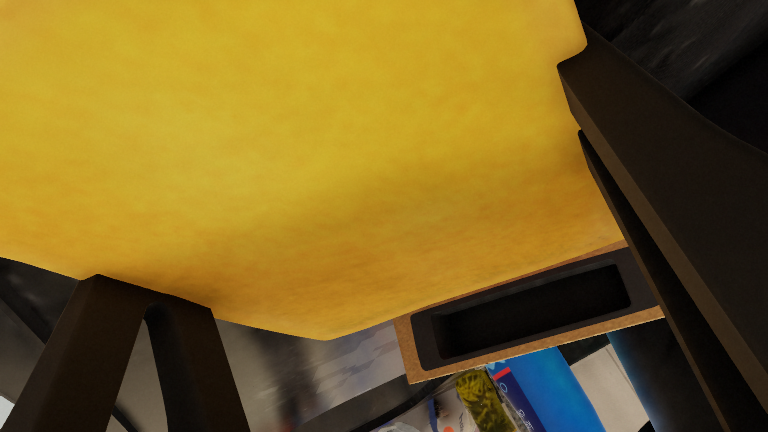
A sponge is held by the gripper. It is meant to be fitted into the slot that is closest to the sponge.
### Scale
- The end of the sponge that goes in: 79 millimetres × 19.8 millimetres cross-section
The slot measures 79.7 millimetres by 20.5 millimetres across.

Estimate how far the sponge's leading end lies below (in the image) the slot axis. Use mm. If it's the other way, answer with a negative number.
-10.6
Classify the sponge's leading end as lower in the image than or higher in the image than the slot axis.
higher
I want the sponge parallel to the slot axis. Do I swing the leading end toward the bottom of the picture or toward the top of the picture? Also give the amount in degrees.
up, 9°
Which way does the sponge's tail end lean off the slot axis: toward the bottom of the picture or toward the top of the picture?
up
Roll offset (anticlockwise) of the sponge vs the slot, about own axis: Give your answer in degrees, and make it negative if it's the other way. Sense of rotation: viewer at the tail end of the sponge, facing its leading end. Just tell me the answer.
1
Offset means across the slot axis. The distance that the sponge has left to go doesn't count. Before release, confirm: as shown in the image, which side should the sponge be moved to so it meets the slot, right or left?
Left
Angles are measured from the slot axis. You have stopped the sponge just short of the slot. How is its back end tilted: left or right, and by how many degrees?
Left, 3°
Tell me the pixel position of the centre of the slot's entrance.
[522, 310]
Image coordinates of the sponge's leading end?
[458, 257]
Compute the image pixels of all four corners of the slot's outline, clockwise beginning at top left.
[428, 314], [613, 255], [633, 307], [441, 360]
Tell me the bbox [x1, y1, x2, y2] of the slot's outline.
[428, 255, 633, 360]
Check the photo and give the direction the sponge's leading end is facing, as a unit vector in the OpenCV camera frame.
[0.48, 0.32, 0.82]
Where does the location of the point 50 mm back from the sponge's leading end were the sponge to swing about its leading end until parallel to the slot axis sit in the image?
[354, 223]
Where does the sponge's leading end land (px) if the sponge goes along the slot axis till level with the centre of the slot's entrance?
[542, 284]
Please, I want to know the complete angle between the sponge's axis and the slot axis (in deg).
10°
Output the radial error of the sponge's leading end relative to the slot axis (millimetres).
13.7 mm
